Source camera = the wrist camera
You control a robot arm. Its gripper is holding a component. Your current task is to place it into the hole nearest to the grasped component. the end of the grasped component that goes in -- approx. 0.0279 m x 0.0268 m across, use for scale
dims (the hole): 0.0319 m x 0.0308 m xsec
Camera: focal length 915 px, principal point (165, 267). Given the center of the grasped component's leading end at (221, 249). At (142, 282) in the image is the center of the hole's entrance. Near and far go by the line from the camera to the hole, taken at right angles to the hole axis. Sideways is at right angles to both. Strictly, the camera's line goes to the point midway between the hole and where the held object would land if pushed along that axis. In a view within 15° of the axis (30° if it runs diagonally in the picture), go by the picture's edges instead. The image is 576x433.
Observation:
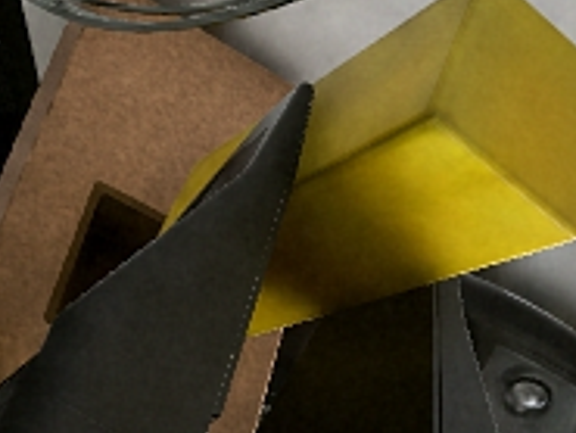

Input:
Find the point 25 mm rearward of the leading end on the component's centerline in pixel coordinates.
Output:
(289, 217)
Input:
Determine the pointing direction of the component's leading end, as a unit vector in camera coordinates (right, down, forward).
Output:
[-0.45, 0.22, 0.87]
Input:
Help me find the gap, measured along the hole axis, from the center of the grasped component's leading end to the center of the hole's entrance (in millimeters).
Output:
20.3 mm
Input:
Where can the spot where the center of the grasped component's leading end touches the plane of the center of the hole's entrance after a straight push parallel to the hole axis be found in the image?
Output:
(178, 271)
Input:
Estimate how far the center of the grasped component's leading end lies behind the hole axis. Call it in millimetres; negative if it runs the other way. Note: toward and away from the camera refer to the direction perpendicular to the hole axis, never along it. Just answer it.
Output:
9.4
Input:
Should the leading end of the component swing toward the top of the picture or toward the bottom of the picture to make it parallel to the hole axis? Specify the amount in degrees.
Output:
Down, 1°
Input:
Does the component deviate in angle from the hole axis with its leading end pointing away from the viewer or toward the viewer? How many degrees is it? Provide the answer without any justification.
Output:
0°
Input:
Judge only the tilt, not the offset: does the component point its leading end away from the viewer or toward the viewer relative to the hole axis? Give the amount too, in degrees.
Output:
0°
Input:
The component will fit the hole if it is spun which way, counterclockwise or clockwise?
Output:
counterclockwise
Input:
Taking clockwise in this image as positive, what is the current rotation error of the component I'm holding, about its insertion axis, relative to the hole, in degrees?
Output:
+8°
